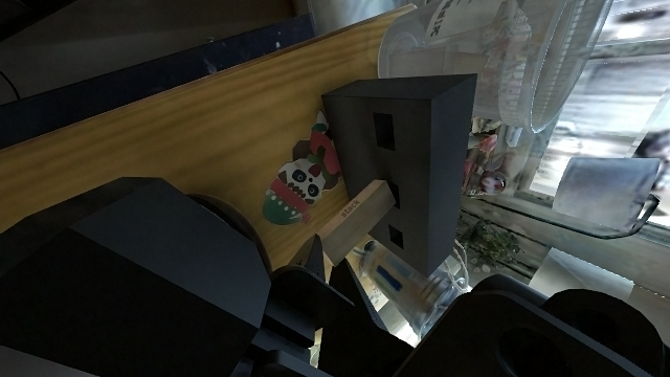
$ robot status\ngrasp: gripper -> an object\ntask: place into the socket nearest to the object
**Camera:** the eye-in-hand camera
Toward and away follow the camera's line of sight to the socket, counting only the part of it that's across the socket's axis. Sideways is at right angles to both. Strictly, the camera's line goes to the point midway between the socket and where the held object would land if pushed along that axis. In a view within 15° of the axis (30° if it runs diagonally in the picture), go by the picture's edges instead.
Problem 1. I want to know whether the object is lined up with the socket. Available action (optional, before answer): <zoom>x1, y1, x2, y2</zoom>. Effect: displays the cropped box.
<zoom>280, 160, 420, 300</zoom>
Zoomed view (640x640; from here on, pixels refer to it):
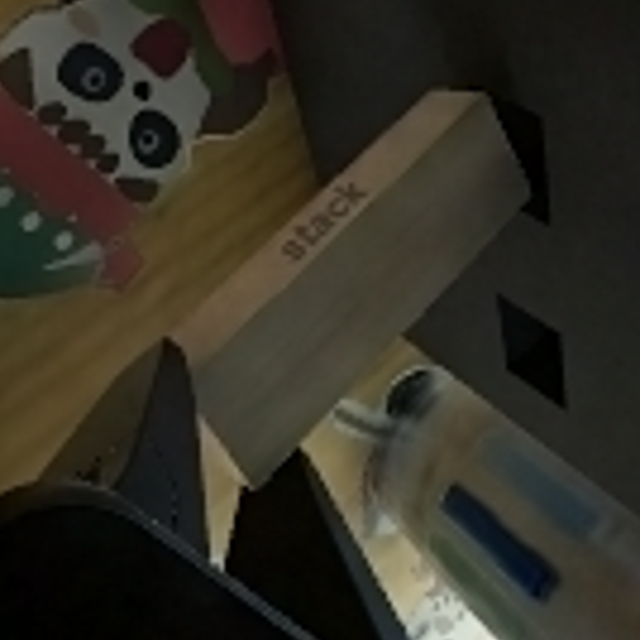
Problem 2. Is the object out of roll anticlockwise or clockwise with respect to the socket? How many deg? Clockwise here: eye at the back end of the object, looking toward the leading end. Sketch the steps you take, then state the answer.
Across its leading end, its midline runs from (457, 89) to (505, 190)
Matched to the socket, that would run from (472, 92) to (491, 185)
So it's rolled about 17° anticlockwise
Final answer: 17° anticlockwise
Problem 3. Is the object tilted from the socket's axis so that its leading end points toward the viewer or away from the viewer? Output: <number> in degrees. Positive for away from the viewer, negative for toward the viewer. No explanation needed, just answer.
1
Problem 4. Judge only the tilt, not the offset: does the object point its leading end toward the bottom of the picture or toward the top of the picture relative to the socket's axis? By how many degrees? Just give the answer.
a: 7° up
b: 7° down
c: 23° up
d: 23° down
a
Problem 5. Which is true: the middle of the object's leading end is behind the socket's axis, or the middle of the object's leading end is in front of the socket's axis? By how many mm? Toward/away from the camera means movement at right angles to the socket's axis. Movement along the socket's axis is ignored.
6.4 mm in front
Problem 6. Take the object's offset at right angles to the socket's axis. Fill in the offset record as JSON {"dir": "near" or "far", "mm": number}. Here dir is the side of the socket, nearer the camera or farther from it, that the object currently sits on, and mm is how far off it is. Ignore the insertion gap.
{"dir": "near", "mm": 6.4}
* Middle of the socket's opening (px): (509, 155)
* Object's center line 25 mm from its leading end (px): (397, 225)
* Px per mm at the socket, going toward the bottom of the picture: 5.2
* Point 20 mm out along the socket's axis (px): (437, 210)
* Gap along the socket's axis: 6.9 mm
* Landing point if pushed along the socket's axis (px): (507, 122)
